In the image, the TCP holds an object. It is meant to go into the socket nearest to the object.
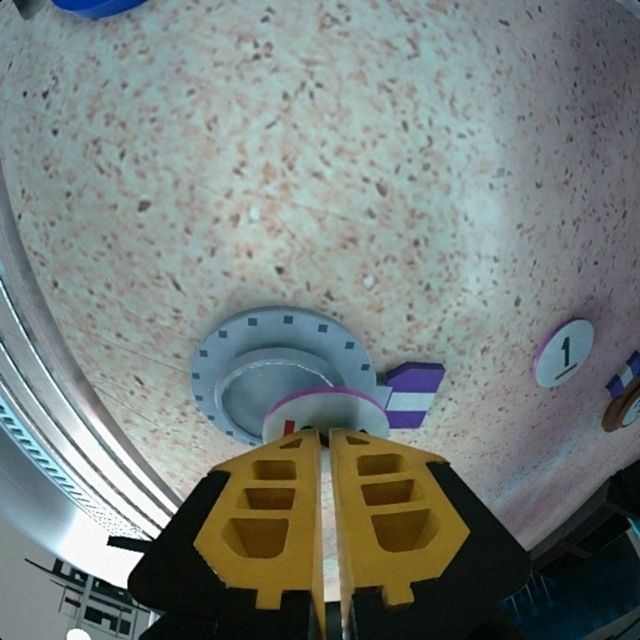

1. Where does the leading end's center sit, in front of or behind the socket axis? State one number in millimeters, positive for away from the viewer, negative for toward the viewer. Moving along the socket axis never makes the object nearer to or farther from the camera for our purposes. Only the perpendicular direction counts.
-3.5

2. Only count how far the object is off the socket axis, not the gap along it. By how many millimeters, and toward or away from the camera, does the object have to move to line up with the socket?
3.5 mm away from the camera.

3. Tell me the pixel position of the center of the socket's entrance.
(280, 410)

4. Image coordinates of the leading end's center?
(325, 431)

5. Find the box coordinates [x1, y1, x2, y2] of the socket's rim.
[223, 364, 339, 445]

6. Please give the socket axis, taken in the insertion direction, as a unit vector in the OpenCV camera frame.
[-0.05, -0.49, 0.87]

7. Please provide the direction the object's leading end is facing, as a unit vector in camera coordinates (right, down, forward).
[-0.04, -0.49, 0.87]

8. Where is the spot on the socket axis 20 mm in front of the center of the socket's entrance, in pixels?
(278, 455)

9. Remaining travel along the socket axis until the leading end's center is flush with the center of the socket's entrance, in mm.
13.1 mm

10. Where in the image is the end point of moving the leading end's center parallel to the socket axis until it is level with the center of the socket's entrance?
(323, 403)
